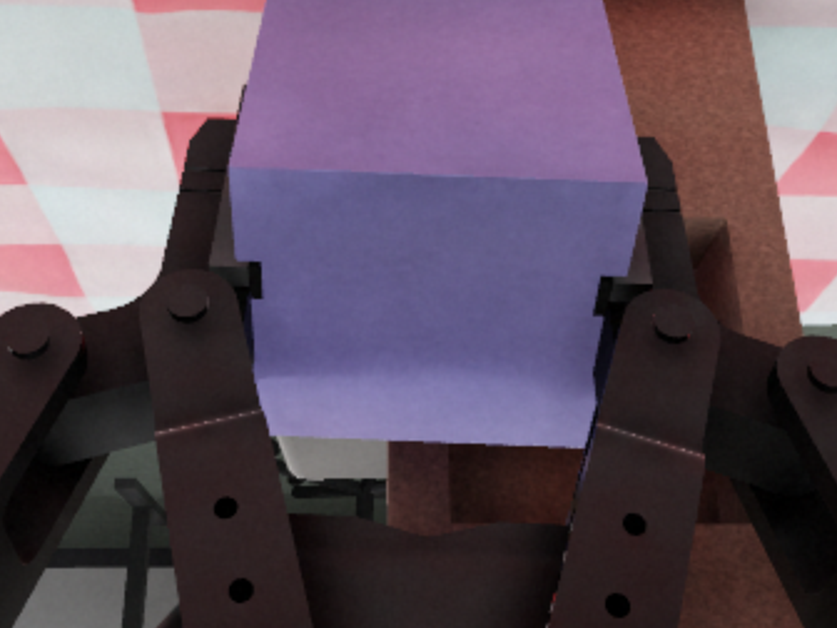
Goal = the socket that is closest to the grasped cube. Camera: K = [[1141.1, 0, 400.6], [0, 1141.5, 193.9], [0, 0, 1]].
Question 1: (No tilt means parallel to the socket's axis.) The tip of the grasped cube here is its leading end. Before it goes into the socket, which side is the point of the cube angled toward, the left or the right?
It's angled toward the right.

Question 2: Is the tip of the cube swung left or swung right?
It's swung right.

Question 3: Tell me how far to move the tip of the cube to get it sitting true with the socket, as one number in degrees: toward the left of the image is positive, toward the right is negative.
6°

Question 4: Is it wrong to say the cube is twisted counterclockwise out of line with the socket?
Yes

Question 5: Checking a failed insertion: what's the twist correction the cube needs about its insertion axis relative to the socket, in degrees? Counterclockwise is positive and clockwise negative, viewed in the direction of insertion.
2°

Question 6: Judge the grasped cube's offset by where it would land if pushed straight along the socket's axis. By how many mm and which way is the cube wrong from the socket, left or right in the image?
31.2 mm left

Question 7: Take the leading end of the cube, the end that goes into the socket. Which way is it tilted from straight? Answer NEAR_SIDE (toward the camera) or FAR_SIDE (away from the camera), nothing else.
NEAR_SIDE
